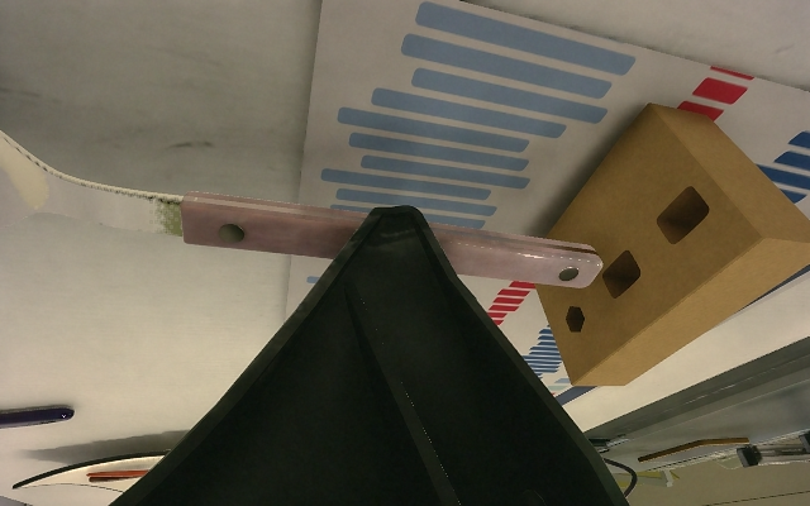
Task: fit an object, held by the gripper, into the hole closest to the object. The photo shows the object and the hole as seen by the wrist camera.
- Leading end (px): (596, 268)
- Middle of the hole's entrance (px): (620, 274)
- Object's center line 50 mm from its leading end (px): (438, 248)
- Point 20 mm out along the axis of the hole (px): (565, 270)
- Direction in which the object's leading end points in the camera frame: [0.97, 0.12, 0.23]
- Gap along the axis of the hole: 10.4 mm
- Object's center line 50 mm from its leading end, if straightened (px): (440, 254)
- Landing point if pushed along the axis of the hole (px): (624, 270)
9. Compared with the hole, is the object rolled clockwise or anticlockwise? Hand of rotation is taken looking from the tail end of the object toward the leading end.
Anticlockwise
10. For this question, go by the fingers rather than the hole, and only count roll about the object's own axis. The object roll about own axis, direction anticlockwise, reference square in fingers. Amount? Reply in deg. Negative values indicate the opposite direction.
13
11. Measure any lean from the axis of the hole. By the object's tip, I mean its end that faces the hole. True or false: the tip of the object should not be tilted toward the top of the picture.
False
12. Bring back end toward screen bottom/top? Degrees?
Toward screen bottom, 2°
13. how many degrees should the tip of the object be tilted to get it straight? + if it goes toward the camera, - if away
-2°
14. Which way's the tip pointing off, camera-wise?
Toward the camera.
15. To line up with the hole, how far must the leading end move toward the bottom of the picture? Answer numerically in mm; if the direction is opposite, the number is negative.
1.3
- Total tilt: 3°
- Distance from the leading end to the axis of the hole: 1.9 mm
